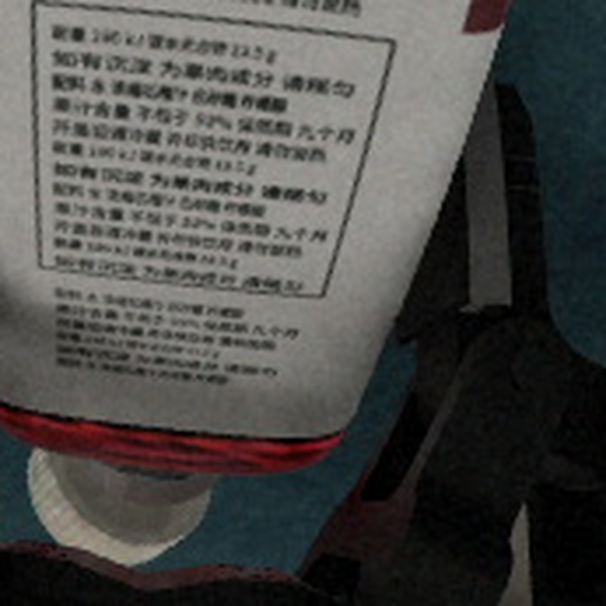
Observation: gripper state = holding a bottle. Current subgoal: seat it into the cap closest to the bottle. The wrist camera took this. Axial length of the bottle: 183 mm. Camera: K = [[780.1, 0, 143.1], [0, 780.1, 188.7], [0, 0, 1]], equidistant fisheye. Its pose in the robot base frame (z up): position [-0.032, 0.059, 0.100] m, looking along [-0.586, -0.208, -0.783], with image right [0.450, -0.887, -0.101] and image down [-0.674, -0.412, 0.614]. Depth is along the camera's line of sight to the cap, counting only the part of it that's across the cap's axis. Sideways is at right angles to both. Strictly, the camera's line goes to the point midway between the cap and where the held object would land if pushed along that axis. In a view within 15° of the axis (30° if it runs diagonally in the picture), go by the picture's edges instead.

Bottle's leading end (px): (154, 438)
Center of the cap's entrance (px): (133, 462)
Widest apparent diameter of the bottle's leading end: 154 px
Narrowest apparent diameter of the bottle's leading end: 127 px
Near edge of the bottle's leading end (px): (108, 492)
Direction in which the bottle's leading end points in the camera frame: [-0.06, 0.78, 0.63]
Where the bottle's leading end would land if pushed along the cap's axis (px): (133, 460)

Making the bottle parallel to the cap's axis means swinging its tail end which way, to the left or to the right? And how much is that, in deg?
Right, 19 degrees

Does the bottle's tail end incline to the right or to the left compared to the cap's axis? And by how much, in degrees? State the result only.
Left, 19 degrees

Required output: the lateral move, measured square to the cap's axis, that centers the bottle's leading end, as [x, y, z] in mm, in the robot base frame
[0.0, -0.1, 0.7]

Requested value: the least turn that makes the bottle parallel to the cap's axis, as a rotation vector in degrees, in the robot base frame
[0, 0, -23]

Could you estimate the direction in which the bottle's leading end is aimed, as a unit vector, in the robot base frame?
[-0.92, -0.40, -0.01]
